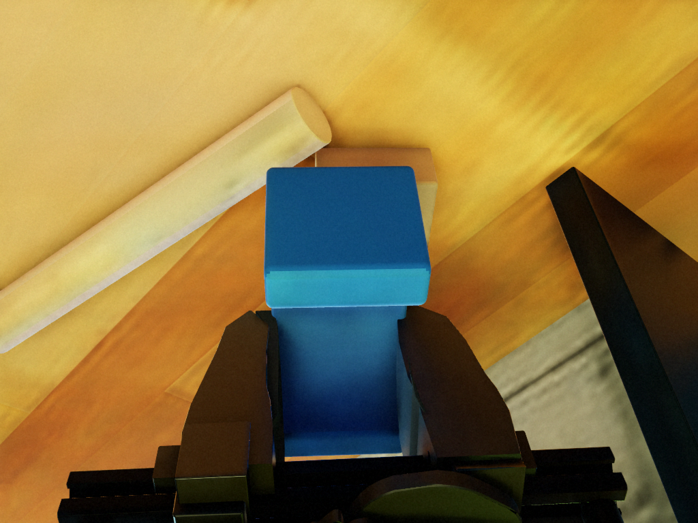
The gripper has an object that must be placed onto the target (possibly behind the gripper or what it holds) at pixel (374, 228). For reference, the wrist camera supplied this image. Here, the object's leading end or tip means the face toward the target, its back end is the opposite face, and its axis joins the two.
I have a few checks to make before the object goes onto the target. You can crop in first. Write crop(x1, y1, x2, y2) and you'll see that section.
crop(120, 50, 520, 450)
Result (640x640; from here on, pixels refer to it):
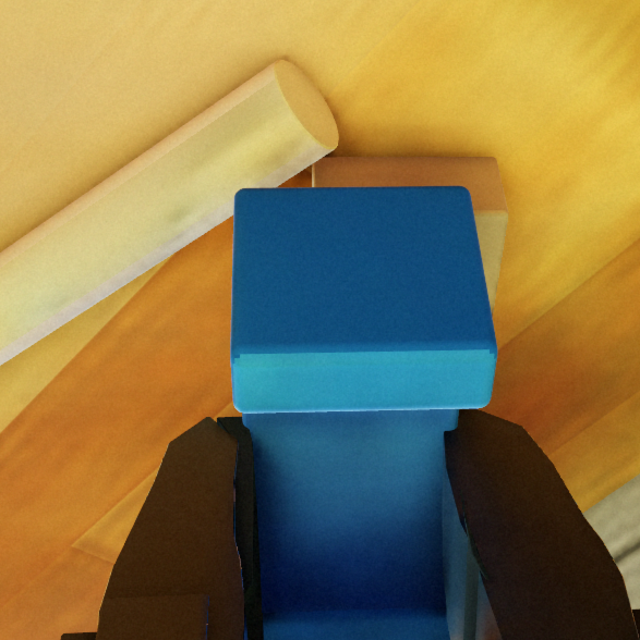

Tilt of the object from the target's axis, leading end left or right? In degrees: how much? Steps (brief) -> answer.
Leading end at (347, 352)
20 mm back along its center line: (354, 464)
If it were straight, that would be at (355, 463)
The difference has a component of 1.1 px left
At about 7.83 px/mm, that's 1.1 / 7.83 = 0.1 mm
Its back end leans asin(0.1 / 20) = 0° that way
Final answer: 0°

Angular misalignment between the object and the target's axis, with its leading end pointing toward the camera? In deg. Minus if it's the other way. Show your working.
If it were straight, the object would be seen about 46° from end-on
It's seen about 46° from end-on
Its back end leans 46 - 46 = 0°
Final answer: 0

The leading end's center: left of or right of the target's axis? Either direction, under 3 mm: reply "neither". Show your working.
Leading end at (347, 352), target at (406, 285)
Gap along the axis ≈ 23.8 mm
Pushed straight on, it lands at (339, 240)
Its miss has a component of 62.6 px left
Scale that way ≈ 6.48 px/mm
Offset = 62.6 / 6.48 = 9.7 mm
Final answer: left

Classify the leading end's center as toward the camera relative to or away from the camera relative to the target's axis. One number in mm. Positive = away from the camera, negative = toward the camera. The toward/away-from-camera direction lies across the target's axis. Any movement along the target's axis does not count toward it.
-10.6

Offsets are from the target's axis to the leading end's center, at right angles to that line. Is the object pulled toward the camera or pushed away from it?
pulled

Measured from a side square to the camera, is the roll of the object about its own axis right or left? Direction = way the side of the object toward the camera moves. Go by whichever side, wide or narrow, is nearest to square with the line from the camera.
right
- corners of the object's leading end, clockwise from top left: (233, 182), (470, 179), (436, 484), (250, 489)
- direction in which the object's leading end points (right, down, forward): [-0.06, -0.71, 0.70]
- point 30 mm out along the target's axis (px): (424, 429)
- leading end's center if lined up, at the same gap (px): (420, 396)
